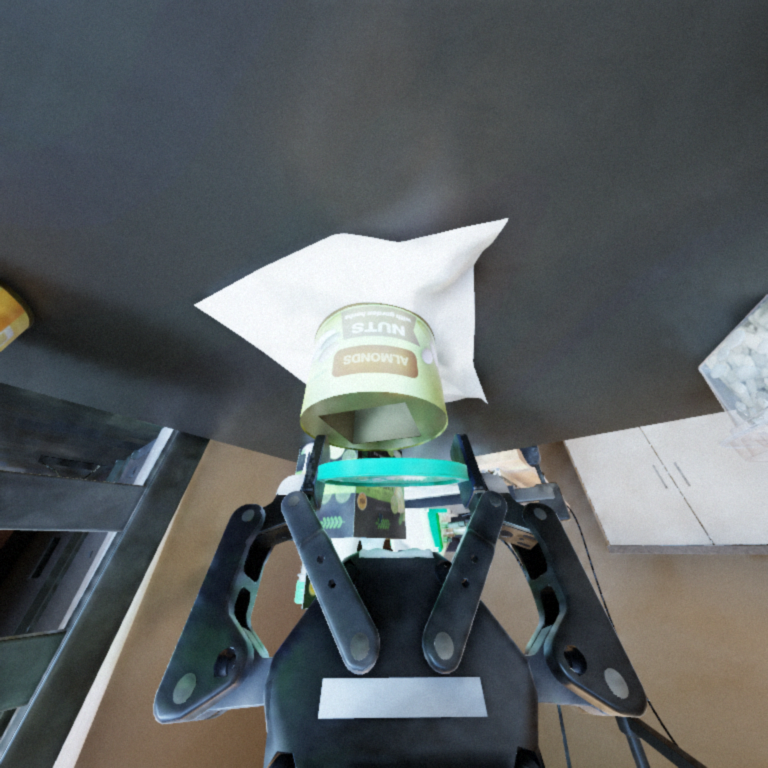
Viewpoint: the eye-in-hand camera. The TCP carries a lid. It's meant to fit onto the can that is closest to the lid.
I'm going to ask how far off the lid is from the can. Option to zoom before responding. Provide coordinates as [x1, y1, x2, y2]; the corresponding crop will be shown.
[220, 290, 500, 570]
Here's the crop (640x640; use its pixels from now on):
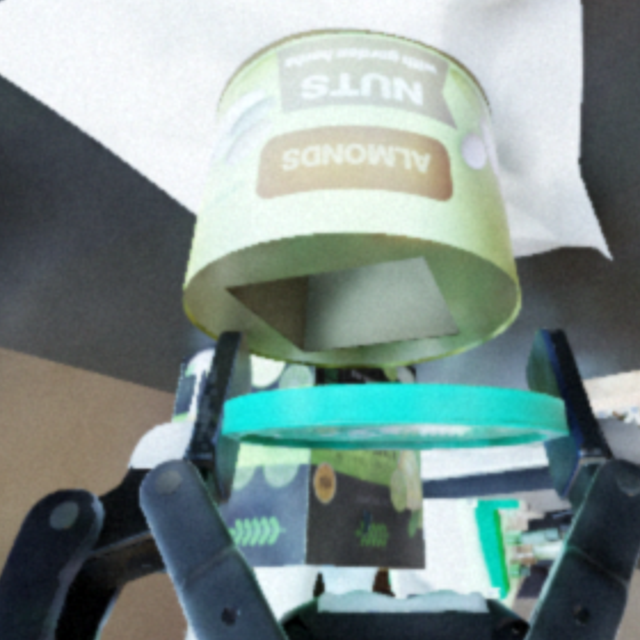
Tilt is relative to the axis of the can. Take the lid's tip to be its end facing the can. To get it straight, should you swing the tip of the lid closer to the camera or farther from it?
farther
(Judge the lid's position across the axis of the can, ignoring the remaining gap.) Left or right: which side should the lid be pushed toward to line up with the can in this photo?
left
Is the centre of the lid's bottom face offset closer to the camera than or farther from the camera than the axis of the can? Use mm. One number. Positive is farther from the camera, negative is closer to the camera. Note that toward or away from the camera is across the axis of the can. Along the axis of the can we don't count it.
19.3
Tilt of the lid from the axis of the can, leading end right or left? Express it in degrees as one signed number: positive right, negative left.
1
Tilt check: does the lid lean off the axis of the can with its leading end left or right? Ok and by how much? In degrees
right, 1°
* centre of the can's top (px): (353, 313)
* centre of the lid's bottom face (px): (392, 410)
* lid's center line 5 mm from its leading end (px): (392, 430)
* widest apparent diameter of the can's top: 334 px
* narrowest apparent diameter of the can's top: 137 px
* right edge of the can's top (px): (517, 311)
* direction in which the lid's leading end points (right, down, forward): [0.00, -0.90, 0.44]
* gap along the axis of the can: 19.2 mm
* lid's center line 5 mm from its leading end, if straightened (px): (392, 430)
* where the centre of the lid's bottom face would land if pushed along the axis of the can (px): (390, 340)
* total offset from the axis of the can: 21.6 mm
